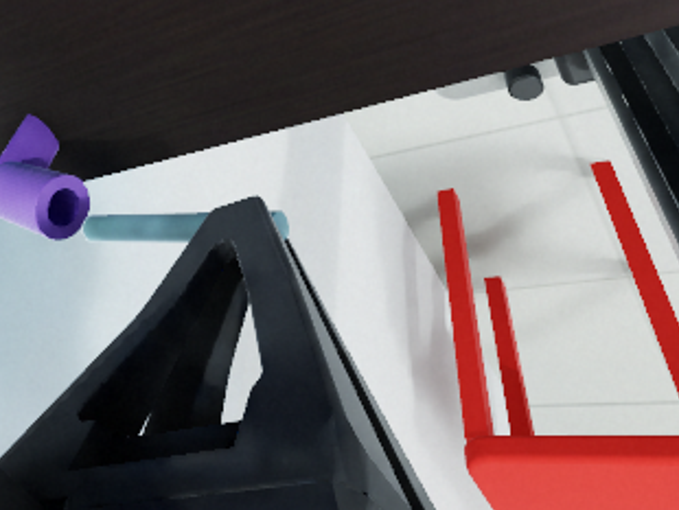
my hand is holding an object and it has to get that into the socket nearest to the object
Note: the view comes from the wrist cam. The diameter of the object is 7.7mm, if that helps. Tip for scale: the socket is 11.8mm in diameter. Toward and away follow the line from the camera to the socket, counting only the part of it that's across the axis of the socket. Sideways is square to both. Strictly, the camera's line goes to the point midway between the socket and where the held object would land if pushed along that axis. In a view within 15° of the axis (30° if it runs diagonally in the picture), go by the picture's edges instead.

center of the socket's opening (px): (63, 207)
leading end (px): (91, 228)
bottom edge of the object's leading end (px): (88, 241)
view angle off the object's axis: 42°
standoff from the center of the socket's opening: 10.7 mm
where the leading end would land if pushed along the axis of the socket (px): (73, 221)
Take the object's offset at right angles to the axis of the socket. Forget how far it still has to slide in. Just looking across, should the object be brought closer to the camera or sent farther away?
closer
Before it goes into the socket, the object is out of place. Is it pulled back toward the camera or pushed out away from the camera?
Pushed out
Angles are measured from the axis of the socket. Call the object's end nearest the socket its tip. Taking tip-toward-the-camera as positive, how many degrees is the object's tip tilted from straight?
6 degrees
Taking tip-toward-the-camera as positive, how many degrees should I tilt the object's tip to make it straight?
-6 degrees
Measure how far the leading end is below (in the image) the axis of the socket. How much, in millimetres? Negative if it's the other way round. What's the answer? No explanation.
+3.2
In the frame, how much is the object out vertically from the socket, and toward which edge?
3.2 mm, toward the bottom edge
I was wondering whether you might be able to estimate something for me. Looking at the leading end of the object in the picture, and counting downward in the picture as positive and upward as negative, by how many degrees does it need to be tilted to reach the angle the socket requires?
-12°
